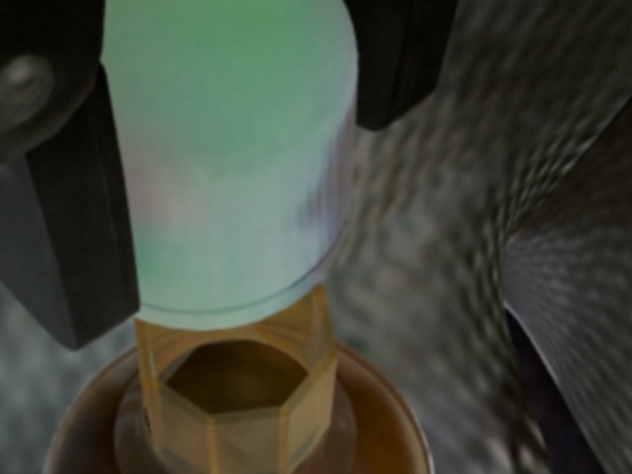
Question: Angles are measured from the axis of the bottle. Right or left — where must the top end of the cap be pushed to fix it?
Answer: It must be pushed to the right.

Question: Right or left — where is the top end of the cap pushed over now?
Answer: It is pushed over to the left.

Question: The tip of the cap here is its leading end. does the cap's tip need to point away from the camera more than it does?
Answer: yes

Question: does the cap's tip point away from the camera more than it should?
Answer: no

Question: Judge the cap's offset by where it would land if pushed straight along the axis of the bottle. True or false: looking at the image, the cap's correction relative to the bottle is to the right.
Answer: True

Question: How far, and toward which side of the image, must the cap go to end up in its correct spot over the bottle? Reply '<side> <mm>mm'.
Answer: right 2.8mm

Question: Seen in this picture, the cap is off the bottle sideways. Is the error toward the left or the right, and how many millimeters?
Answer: Toward the left, 2.8 mm
